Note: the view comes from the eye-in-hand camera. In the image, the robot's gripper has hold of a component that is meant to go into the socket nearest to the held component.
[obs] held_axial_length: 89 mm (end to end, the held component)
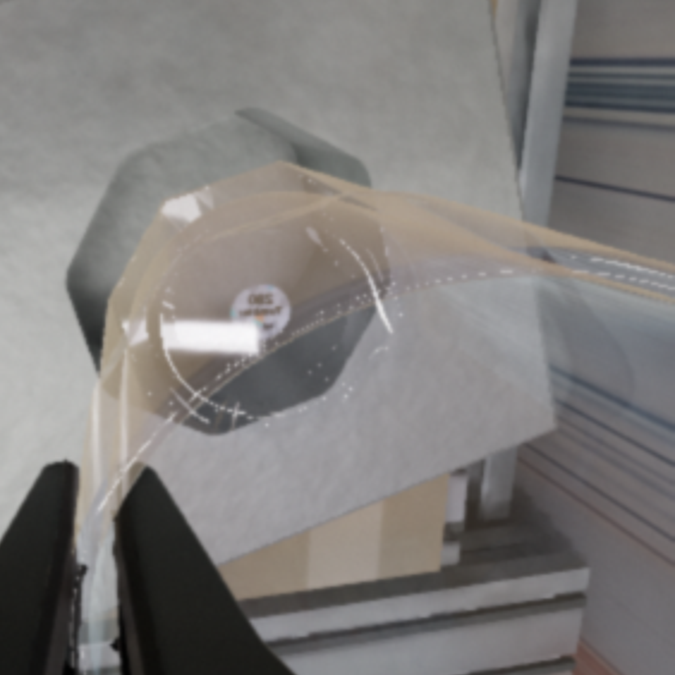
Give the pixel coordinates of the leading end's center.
[256, 306]

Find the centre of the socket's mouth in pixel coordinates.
[233, 280]

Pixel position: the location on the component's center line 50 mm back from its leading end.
[336, 430]

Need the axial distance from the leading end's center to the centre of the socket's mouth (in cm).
0.82 cm

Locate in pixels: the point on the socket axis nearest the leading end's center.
[248, 291]

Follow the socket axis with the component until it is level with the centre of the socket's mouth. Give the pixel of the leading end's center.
[242, 295]

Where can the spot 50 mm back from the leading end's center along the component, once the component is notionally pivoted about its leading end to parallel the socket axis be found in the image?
[388, 413]

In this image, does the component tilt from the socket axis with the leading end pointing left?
No

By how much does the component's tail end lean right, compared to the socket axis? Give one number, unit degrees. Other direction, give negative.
-9.2

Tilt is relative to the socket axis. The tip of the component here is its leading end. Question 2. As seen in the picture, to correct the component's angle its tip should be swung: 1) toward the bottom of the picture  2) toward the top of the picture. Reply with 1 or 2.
1

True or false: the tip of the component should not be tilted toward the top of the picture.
True

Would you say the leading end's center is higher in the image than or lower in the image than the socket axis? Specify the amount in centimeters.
Lower, 0.35 cm

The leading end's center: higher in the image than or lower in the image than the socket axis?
Lower
